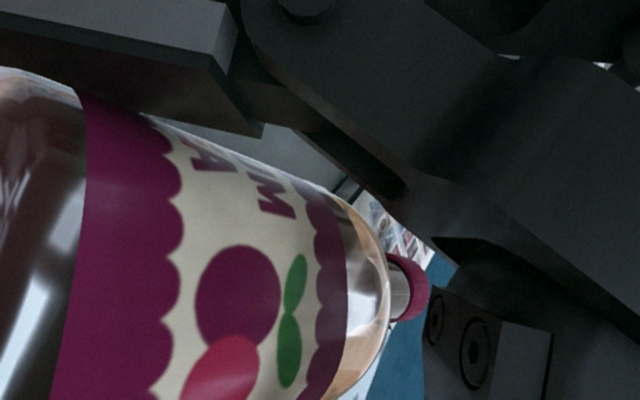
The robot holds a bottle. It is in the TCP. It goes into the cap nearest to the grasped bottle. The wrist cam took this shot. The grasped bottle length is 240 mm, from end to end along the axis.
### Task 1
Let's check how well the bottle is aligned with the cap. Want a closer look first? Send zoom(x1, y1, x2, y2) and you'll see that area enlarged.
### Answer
zoom(200, 100, 500, 400)
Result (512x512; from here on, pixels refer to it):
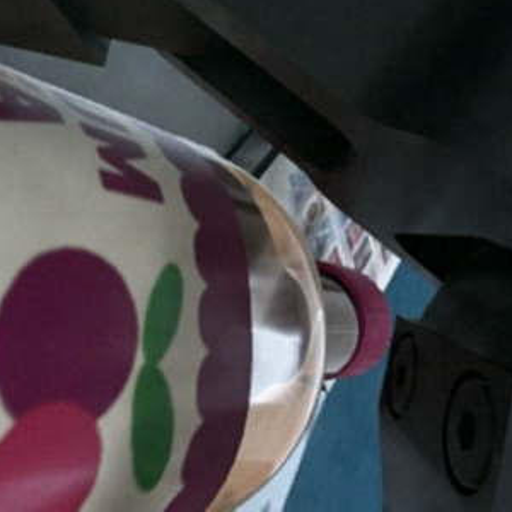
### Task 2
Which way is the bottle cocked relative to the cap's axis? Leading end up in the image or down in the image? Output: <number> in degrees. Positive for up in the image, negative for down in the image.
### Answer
0.0
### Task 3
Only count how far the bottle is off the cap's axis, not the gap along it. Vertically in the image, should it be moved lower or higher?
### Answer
Higher
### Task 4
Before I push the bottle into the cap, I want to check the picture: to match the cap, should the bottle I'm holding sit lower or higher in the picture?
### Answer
higher
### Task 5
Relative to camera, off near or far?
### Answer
Near
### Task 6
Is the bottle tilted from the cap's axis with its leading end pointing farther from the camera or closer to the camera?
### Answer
Farther
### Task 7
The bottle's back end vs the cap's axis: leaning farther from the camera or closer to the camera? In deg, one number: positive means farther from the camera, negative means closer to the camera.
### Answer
-2.4
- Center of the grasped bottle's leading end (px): (310, 325)
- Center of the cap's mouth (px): (309, 318)
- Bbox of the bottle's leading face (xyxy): [266, 274, 358, 378]
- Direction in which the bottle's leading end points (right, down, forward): [0.59, 0.21, 0.78]
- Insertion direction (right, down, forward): [0.62, 0.20, 0.76]
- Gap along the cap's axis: 4.1 mm
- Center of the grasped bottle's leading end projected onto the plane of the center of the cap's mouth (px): (317, 325)
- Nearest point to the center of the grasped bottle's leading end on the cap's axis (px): (301, 318)
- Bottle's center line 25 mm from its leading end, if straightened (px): (255, 325)
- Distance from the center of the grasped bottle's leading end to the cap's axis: 2.9 mm
